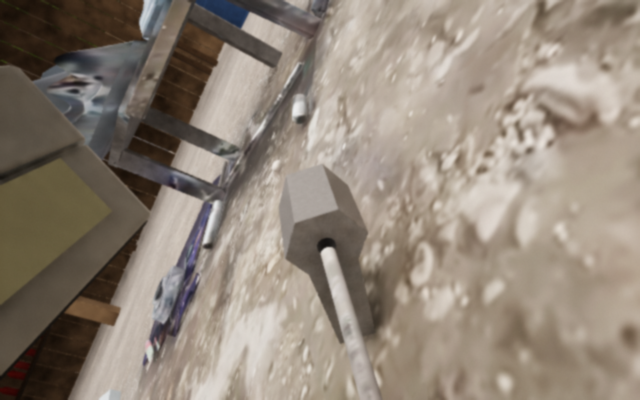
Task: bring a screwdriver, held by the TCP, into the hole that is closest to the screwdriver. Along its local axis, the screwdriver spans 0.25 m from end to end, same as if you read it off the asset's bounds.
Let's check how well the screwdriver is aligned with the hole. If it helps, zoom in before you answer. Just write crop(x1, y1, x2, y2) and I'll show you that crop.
crop(270, 200, 370, 300)
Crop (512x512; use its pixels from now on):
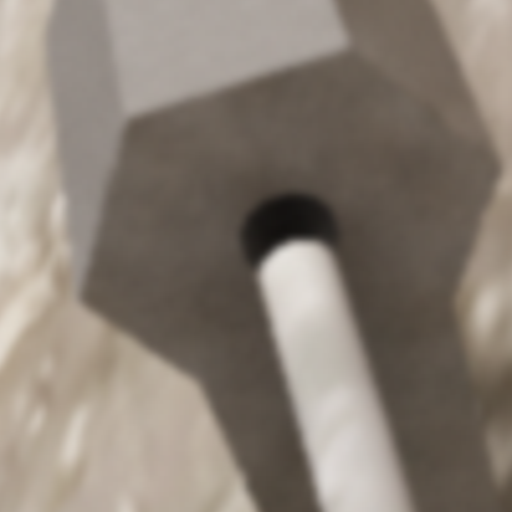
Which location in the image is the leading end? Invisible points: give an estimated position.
(298, 271)
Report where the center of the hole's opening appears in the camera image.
(289, 236)
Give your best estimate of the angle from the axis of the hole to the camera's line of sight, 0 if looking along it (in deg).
37°
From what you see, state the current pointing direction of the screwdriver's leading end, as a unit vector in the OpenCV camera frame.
[-0.18, -0.57, 0.80]
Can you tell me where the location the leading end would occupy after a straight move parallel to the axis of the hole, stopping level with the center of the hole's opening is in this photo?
(285, 223)
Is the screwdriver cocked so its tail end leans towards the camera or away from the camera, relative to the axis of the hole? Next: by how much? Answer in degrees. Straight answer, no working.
Away, 6°
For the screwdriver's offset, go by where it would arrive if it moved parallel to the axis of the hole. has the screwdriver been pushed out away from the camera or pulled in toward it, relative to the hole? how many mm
pulled in toward the camera, 1.7 mm
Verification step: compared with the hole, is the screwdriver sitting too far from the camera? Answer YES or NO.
NO
